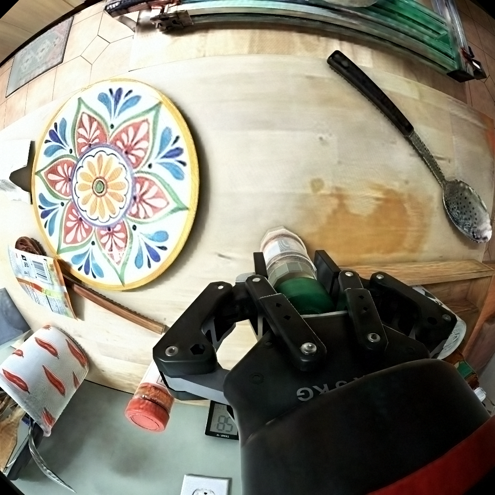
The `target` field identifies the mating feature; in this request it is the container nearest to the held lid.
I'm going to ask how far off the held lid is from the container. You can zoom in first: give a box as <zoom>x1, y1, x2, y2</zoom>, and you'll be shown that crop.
<zoom>260, 260, 360, 360</zoom>
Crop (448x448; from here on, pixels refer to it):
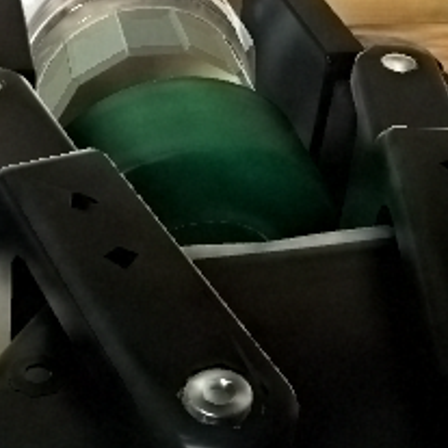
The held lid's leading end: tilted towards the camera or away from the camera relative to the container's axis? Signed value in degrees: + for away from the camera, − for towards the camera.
-9
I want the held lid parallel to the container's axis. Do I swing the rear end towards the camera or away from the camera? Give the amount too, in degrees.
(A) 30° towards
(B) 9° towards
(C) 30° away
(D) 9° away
B
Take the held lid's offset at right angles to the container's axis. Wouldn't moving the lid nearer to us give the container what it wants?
Yes
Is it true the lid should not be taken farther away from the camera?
Yes
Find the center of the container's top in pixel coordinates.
[156, 150]
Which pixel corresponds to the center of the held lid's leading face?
[168, 192]
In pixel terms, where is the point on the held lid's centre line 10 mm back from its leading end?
[182, 239]
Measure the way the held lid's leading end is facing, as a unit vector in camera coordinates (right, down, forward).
[-0.01, -0.44, 0.90]
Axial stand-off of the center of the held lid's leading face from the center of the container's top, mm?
8.5 mm
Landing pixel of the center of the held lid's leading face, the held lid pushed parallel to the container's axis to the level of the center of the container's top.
[159, 162]
